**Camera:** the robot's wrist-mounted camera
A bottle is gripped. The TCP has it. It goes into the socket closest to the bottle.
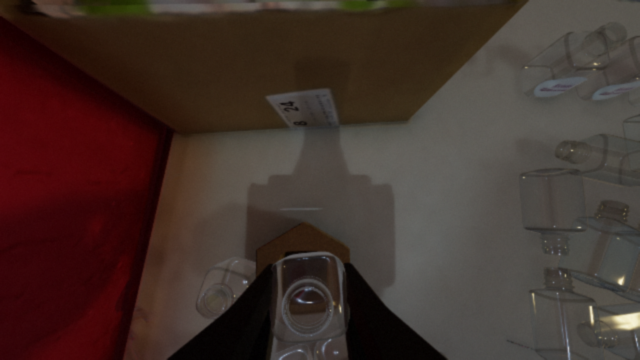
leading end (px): (310, 281)
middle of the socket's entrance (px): (302, 277)
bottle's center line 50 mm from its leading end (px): (308, 303)
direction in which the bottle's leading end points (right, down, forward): [-0.02, 0.23, 0.97]
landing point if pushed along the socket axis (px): (311, 273)
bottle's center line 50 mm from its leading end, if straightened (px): (305, 317)
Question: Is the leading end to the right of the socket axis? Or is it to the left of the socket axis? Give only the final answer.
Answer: right
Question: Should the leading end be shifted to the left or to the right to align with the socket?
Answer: left
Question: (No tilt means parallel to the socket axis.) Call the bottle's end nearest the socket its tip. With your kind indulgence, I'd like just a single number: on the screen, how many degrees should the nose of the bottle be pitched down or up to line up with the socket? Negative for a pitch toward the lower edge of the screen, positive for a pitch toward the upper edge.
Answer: +5°
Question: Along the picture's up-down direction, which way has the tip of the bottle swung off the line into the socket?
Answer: Downward
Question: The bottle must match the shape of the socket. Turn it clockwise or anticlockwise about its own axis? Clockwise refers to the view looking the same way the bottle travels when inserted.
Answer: clockwise
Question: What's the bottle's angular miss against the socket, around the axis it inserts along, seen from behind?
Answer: 5 degrees counterclockwise
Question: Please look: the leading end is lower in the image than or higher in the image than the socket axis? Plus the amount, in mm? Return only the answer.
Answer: higher, 2.1 mm
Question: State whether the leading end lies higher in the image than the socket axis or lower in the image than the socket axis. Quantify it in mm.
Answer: higher, 2.1 mm
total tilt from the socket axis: 5°
